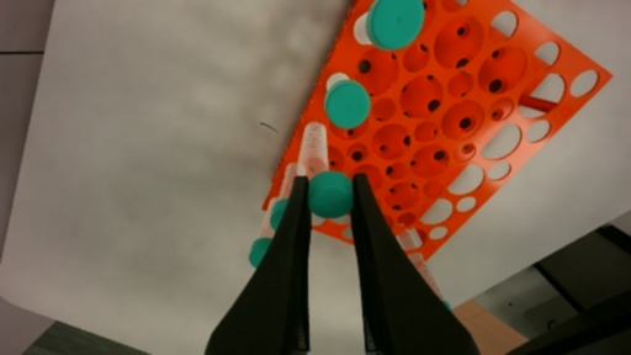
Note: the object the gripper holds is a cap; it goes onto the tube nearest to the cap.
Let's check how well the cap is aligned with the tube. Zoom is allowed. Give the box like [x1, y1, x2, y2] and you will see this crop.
[240, 100, 370, 230]
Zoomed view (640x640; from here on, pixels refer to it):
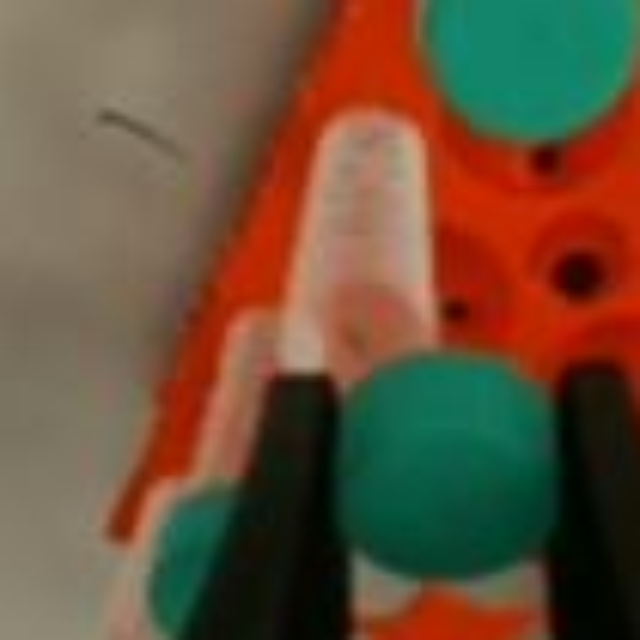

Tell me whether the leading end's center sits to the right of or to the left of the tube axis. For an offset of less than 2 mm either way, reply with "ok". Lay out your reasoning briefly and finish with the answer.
Leading end at (443, 433), tube at (356, 347)
Gap along the axis ≈ 14.3 mm
Pushed straight on, it lands at (439, 363)
Its miss has a component of 82.3 px to the right
Scale that way ≈ 9.49 px/mm
Offset = 82.3 / 9.49 = 8.7 mm
So: Right

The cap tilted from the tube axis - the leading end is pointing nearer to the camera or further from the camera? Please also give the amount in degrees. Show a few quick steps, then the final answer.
If it were straight, the cap would be seen about 32° from end-on
It's seen about 42° from end-on
Its rear end leans 42 - 32 = 10° further from the camera, so its leading end points nearer to the camera
So: 10° nearer

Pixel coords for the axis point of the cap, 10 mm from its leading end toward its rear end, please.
(446, 507)

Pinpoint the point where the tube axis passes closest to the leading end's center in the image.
(352, 416)
